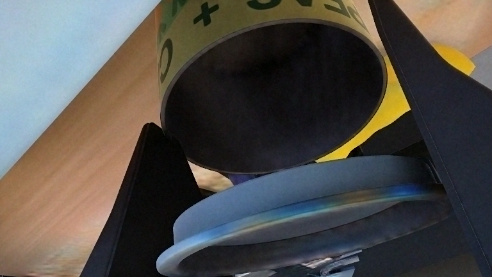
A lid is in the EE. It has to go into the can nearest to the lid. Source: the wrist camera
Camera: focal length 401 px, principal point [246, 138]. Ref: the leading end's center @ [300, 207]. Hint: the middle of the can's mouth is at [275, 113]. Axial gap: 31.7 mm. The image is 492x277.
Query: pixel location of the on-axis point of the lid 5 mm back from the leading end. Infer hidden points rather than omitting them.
[305, 228]

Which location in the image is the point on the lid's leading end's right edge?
[426, 177]

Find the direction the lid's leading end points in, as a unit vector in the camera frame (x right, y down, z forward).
[-0.19, -0.89, 0.41]

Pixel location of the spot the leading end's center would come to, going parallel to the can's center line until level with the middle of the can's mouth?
[272, 106]

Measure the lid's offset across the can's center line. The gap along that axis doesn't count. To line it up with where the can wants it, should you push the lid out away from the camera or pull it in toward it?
Push out

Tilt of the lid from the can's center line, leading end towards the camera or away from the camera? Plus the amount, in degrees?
Towards, 11.5°

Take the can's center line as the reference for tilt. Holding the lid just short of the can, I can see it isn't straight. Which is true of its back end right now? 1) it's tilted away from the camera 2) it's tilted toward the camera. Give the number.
1

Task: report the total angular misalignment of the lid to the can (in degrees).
11.6°

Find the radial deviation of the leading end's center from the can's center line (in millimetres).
3.5 mm
